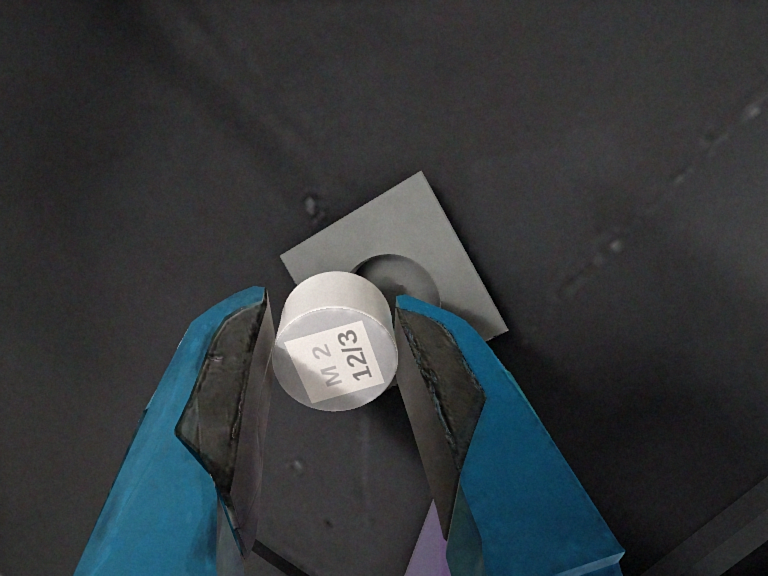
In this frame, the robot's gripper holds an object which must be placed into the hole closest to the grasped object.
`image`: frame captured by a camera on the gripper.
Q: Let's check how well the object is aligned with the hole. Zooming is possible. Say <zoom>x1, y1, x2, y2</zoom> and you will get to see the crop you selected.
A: <zoom>160, 140, 500, 480</zoom>
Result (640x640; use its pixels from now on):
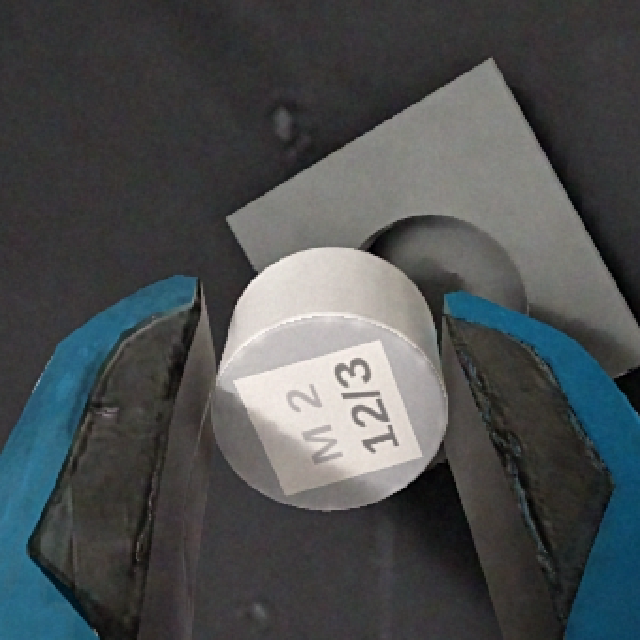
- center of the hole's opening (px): (430, 312)
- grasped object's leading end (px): (333, 342)
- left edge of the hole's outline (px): (335, 309)
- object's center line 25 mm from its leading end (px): (332, 413)
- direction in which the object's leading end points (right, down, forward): [-0.10, -0.40, 0.91]
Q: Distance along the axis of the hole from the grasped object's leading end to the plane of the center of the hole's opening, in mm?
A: Unclear when looking along the axis: probably 5 to 22 mm. A side view would settle it.
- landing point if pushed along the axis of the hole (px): (355, 324)
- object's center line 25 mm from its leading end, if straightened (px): (294, 375)
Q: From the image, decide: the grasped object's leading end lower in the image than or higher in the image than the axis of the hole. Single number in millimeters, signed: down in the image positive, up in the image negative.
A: +3
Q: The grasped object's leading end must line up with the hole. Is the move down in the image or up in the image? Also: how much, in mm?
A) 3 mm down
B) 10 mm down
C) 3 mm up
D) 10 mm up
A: C
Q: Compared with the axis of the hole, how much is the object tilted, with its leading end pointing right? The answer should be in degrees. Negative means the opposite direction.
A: -14
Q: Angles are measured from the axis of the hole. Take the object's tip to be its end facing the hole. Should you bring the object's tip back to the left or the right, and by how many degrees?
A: The right, 14°
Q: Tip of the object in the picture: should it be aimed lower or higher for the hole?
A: lower
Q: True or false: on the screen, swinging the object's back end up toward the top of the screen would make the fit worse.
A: False
